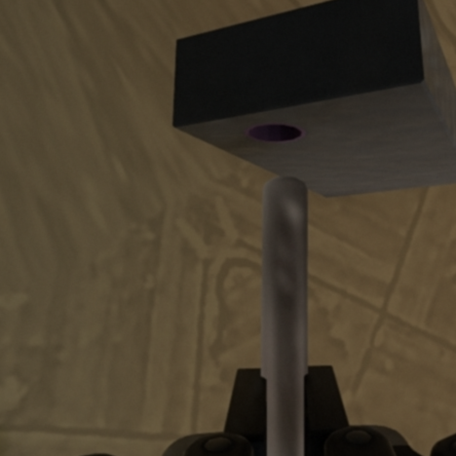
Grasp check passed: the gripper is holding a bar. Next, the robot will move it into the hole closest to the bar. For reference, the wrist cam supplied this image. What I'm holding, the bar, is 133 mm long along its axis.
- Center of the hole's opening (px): [275, 133]
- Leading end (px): [284, 176]
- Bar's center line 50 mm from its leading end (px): [285, 369]
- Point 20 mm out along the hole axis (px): [275, 206]
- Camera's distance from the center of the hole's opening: 13.5 cm
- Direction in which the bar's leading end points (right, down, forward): [-0.02, -0.99, 0.12]
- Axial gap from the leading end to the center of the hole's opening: 11 mm
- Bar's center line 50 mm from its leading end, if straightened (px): [286, 374]
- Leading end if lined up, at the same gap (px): [275, 173]
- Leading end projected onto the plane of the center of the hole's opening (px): [284, 136]
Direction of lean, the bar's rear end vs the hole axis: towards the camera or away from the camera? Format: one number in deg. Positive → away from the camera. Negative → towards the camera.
7
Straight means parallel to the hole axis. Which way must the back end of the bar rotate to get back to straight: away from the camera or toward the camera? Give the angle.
Toward the camera, 7°
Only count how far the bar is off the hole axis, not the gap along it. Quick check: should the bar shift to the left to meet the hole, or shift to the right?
It should shift to the left.
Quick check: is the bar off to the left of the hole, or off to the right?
It's off to the right.
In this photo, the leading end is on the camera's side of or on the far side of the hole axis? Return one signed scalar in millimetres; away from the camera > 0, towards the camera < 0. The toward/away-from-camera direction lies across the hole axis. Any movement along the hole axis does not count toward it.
3
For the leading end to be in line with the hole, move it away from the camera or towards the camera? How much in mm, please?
Towards, 3 mm
